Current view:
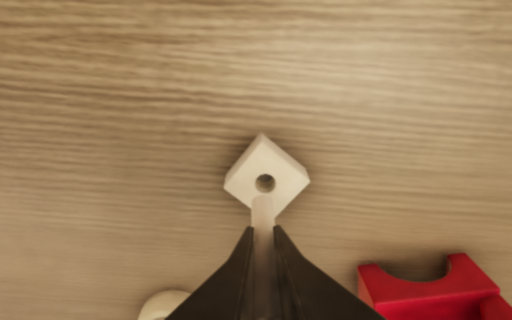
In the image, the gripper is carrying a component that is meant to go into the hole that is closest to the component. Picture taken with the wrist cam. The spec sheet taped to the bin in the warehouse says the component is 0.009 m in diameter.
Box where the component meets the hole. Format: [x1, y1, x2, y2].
[210, 140, 330, 260]
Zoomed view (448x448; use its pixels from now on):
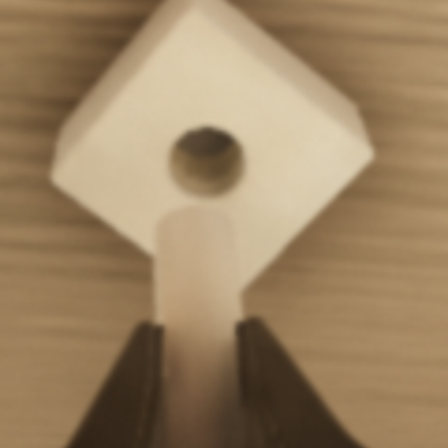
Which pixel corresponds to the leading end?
(194, 230)
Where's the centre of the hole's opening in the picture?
(206, 165)
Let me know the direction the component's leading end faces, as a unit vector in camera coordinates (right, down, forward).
[-0.03, -0.68, 0.74]
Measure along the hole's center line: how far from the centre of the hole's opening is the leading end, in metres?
0.0172 m
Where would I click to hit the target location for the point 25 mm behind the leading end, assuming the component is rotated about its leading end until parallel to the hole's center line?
(199, 354)
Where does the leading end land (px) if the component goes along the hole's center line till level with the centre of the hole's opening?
(191, 167)
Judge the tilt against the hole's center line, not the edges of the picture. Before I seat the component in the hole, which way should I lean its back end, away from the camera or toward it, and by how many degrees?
Toward the camera, by 23 degrees.
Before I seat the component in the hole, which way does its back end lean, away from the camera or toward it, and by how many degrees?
Away from the camera, by 23 degrees.
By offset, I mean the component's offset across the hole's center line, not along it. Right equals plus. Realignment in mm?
1.8 mm
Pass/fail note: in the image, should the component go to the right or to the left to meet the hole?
To the right
